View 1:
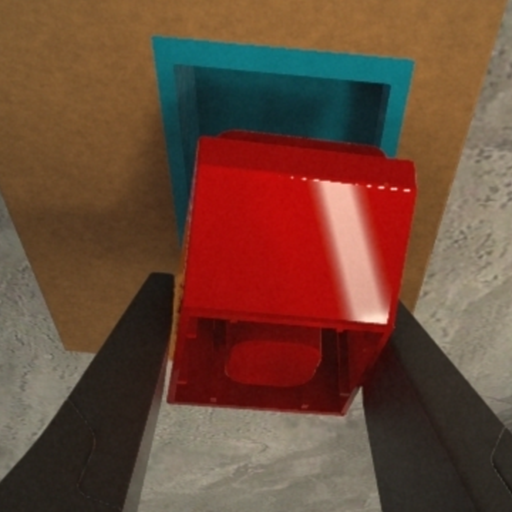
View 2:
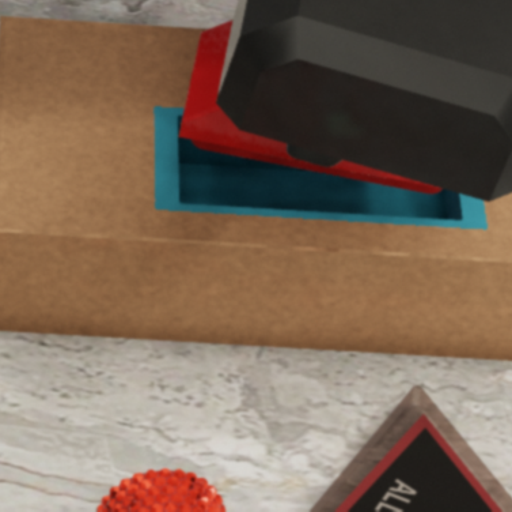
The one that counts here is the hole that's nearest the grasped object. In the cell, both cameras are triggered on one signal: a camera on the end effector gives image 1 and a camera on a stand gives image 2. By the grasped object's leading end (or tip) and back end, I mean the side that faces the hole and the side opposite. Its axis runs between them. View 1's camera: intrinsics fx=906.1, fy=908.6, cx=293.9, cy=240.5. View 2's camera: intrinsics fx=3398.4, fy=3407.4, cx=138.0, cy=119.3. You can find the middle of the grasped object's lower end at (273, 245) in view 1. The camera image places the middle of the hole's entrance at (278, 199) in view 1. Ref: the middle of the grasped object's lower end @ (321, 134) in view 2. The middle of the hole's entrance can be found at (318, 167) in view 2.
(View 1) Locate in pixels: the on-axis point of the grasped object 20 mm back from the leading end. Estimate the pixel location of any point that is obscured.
(272, 347)

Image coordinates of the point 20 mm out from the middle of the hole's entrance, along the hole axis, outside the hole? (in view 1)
(265, 295)

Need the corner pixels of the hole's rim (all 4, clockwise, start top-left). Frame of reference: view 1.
(172, 63), (391, 84), (353, 296), (197, 281)

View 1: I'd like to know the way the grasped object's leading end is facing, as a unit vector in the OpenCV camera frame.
[-0.01, -0.82, 0.57]

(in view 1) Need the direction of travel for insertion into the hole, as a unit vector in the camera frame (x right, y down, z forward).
[0.09, -0.84, 0.54]

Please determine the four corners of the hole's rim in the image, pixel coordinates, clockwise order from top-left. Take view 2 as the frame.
(177, 115), (451, 132), (462, 220), (179, 203)

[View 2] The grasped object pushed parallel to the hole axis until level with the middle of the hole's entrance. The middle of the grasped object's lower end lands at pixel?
(316, 167)

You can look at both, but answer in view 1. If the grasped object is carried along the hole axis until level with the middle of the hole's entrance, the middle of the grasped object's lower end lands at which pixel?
(278, 200)

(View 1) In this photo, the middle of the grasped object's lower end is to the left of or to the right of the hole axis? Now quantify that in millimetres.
right, 0.1 mm

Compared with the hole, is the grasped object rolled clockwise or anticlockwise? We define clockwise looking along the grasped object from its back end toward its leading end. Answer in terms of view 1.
clockwise

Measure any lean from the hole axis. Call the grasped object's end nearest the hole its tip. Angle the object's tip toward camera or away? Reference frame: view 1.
toward

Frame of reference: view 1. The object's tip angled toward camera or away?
away

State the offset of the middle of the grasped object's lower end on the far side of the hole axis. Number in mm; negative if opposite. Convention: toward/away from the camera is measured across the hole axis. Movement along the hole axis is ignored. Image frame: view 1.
0.3

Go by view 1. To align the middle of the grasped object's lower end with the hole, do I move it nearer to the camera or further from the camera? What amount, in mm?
nearer, 0.3 mm

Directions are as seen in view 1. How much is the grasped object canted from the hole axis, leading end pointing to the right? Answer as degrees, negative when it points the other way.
-6

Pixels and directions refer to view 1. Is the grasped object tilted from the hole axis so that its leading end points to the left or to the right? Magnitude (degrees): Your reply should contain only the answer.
left, 6°

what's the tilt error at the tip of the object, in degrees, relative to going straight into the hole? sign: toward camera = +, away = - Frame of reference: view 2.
-6°

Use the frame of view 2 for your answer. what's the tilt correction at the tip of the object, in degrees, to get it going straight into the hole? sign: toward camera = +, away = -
+6°
